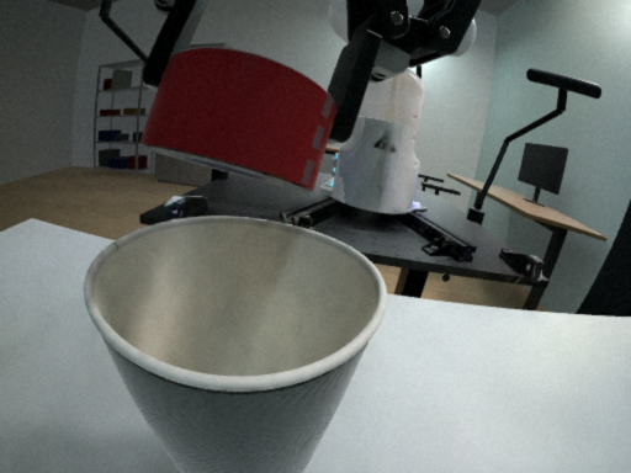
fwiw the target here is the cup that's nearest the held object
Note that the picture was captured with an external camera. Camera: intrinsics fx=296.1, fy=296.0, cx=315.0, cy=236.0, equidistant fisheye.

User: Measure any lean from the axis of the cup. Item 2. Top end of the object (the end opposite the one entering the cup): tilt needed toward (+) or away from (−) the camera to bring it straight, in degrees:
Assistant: 12.0°
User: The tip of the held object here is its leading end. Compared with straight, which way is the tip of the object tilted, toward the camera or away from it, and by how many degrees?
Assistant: Toward the camera, 12.0°
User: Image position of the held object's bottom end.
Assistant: (226,169)
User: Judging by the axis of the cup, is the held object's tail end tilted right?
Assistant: yes
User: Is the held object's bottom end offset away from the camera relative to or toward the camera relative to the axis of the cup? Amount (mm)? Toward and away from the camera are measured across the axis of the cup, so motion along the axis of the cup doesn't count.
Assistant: away, 10.3 mm
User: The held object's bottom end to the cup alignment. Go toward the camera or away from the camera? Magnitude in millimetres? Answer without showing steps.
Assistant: toward, 10.3 mm
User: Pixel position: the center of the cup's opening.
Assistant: (236,265)
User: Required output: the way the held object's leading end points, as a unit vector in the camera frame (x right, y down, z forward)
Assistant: [-0.28, 0.96, 0.10]
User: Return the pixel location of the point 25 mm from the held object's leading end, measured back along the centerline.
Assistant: (252,90)
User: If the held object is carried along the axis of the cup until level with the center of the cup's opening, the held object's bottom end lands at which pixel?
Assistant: (222,250)
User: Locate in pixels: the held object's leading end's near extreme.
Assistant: (229,164)
